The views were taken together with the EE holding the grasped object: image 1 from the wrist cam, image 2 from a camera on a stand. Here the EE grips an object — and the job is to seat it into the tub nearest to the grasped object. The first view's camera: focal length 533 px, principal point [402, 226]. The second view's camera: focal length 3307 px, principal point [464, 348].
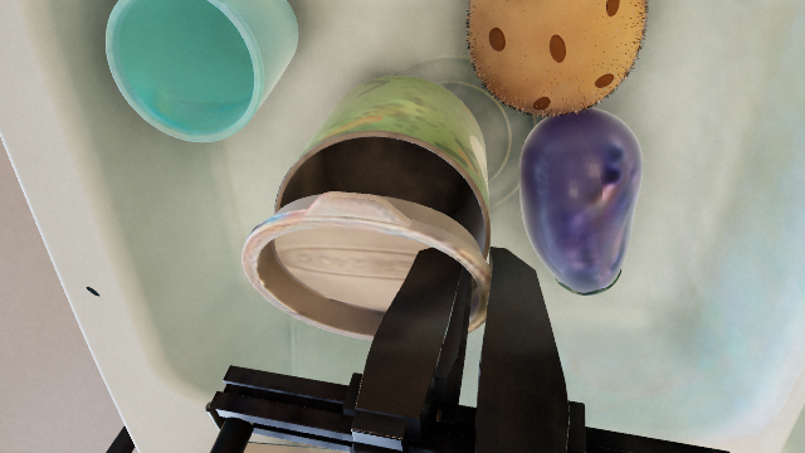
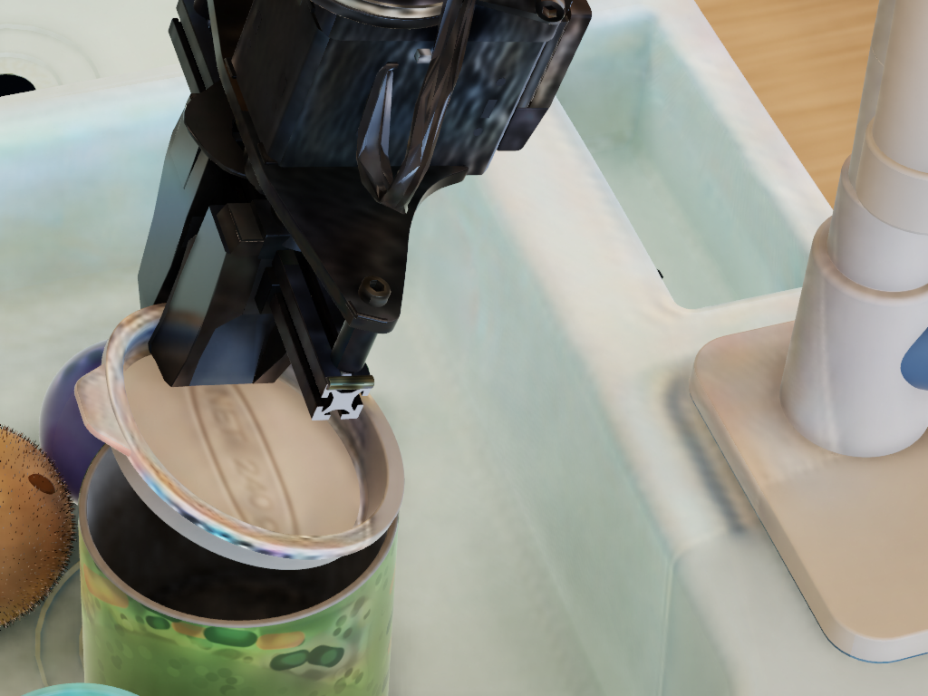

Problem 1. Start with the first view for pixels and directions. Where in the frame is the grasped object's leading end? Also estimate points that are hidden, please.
[374, 257]
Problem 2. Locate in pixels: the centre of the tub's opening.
[380, 234]
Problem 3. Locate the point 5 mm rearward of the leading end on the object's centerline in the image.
[371, 273]
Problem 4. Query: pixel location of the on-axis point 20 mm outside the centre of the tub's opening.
[368, 275]
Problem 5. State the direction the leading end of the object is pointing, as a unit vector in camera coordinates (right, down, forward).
[0.15, -0.81, 0.57]
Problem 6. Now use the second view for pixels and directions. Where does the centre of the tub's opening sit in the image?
[239, 505]
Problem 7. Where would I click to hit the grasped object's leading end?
[233, 456]
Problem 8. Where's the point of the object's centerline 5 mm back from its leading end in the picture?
[244, 439]
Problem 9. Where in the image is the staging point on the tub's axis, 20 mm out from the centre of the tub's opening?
[240, 434]
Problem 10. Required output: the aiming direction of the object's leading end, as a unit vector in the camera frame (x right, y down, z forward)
[-0.45, 0.69, 0.57]
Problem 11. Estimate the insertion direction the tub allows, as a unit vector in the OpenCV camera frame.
[-0.06, 0.70, 0.71]
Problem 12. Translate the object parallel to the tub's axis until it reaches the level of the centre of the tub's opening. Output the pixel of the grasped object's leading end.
[232, 504]
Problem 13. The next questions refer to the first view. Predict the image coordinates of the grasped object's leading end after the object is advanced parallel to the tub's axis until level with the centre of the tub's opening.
[382, 231]
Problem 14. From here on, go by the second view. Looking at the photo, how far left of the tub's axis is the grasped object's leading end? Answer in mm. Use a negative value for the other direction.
1
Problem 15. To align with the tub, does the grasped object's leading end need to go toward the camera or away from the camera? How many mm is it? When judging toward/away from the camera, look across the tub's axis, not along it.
0 mm
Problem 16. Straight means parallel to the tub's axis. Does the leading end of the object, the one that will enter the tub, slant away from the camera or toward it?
toward
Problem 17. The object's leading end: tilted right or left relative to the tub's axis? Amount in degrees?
24° left
